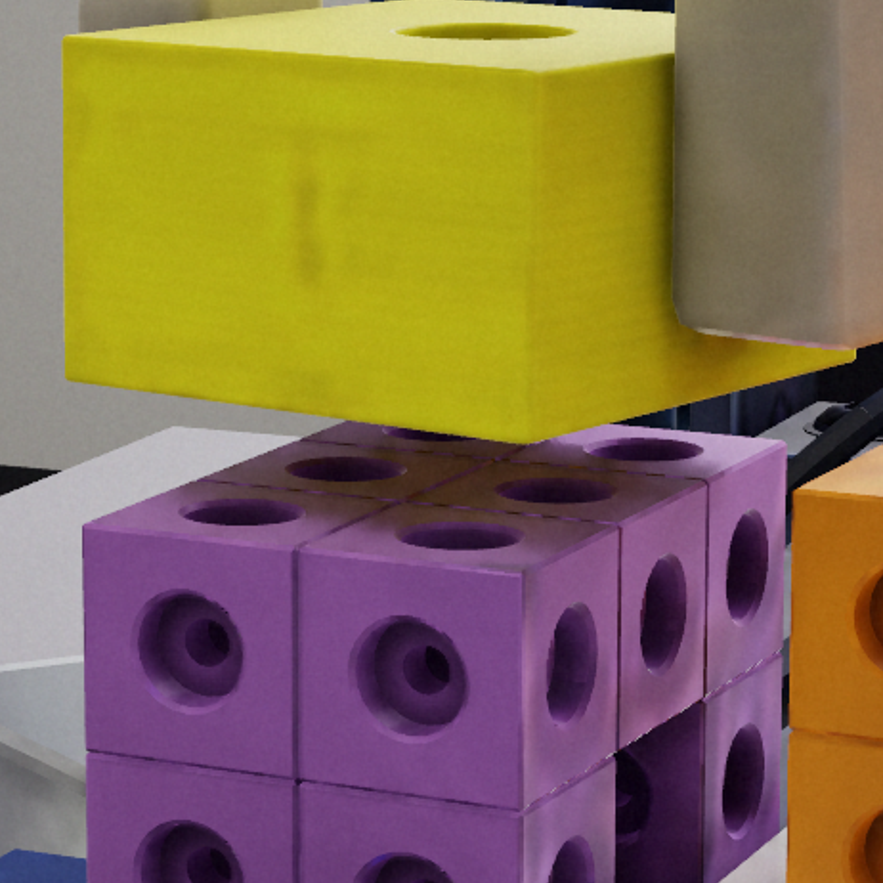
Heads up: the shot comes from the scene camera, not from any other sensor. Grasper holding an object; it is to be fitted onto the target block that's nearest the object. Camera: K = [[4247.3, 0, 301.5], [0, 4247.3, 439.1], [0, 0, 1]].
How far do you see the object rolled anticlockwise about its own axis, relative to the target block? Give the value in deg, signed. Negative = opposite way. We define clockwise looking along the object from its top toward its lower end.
-11

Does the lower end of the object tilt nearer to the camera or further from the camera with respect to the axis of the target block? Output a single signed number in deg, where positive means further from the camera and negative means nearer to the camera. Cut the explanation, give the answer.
-1

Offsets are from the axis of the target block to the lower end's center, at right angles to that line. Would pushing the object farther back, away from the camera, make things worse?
Yes

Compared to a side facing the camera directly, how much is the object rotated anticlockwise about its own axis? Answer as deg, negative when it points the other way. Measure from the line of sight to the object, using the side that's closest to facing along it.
-36

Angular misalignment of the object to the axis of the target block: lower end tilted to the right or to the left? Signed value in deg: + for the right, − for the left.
0
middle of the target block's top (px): (449, 479)
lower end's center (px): (466, 371)
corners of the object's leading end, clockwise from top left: (60, 381), (417, 308), (860, 361), (525, 446)
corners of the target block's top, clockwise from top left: (75, 523), (387, 401), (792, 438), (525, 572)
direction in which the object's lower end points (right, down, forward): [0.00, 0.98, 0.18]
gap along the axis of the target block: 9.3 mm
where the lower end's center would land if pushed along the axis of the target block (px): (466, 474)
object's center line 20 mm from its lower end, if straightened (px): (466, 145)
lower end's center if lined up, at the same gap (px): (449, 375)
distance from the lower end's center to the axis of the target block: 2.4 mm
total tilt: 1°
